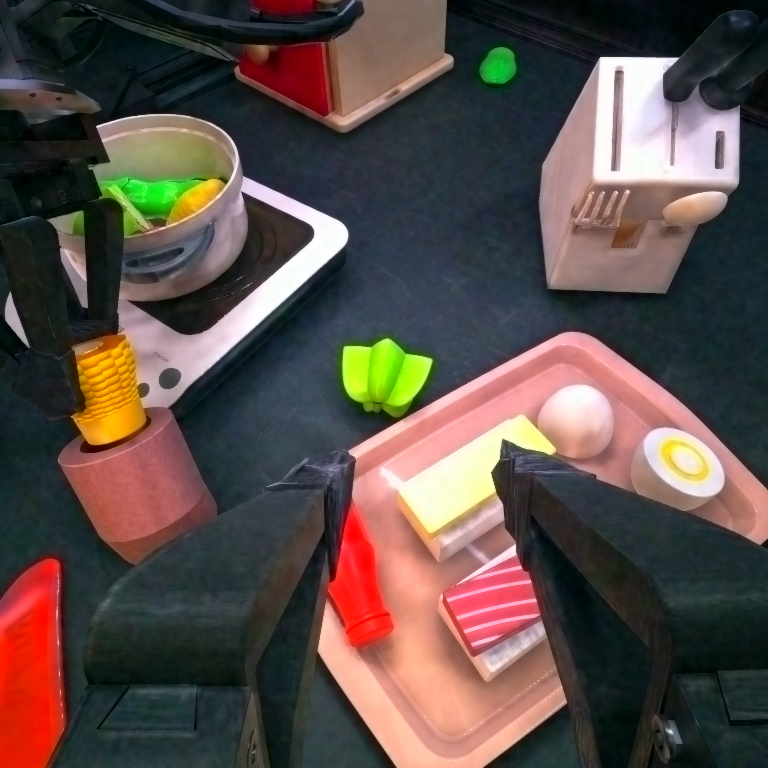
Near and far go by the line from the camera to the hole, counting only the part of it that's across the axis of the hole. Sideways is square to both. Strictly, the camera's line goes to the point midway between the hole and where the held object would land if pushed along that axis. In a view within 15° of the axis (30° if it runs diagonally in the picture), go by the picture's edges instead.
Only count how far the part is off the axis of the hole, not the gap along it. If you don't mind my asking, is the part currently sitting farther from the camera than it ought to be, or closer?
closer
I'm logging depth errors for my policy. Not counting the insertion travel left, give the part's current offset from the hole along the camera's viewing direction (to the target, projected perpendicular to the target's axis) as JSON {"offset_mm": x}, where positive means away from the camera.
{"offset_mm": -6.4}
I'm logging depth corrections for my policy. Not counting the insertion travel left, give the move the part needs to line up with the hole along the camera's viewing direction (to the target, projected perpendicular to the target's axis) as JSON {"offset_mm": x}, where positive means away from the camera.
{"offset_mm": 6.4}
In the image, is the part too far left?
No
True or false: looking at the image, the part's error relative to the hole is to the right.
True
